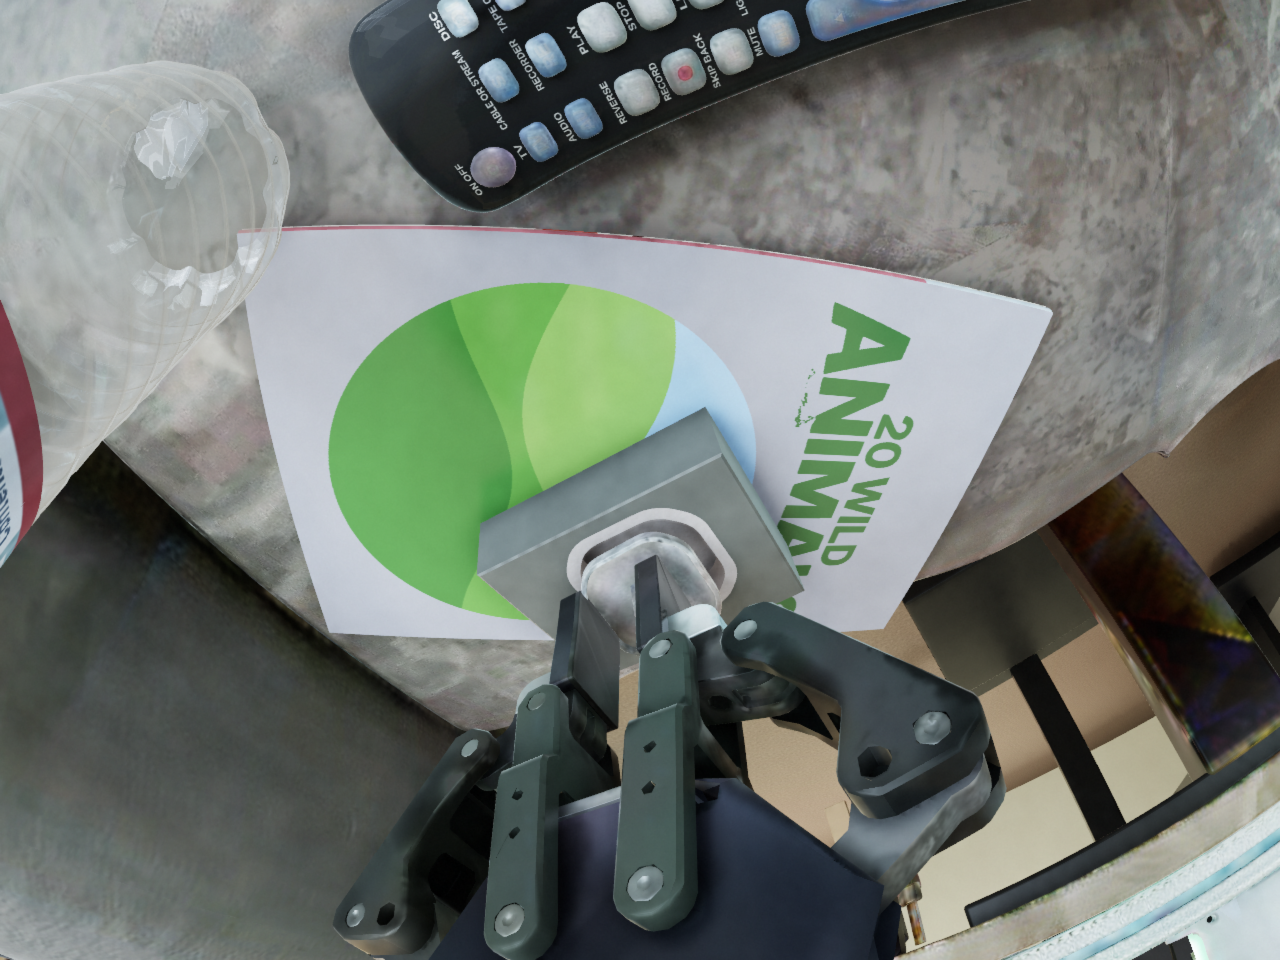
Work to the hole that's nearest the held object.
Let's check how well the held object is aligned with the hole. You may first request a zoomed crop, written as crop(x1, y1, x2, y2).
crop(470, 440, 720, 690)
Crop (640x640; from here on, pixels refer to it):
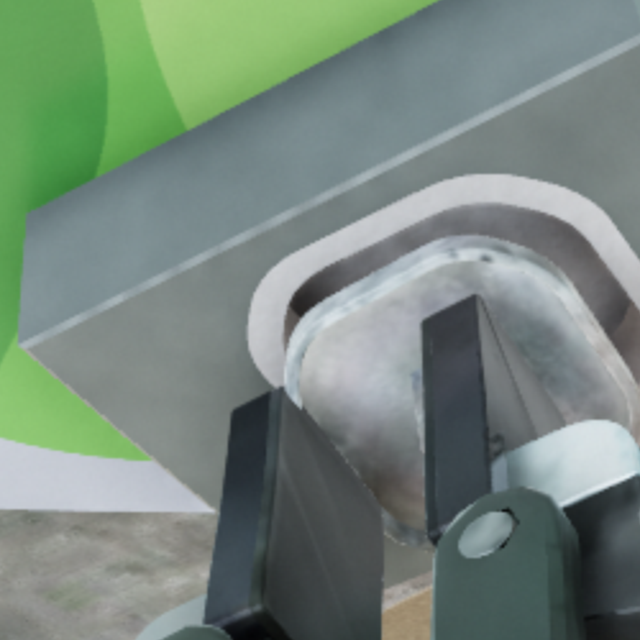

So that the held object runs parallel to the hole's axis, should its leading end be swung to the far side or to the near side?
Near side

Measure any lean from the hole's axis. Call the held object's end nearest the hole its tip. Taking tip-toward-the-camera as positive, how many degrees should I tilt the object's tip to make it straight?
14 degrees

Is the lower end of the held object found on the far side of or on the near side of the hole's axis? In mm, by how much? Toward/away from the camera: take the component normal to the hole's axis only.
Near side, 0.5 mm

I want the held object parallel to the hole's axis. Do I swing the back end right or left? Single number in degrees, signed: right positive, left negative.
0
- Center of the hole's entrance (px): (472, 347)
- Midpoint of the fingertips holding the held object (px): (402, 415)
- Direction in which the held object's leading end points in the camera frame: [-0.08, -0.44, 0.89]
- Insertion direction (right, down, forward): [-0.13, -0.64, 0.75]
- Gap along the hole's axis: 7.3 mm
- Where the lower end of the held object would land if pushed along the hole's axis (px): (456, 346)
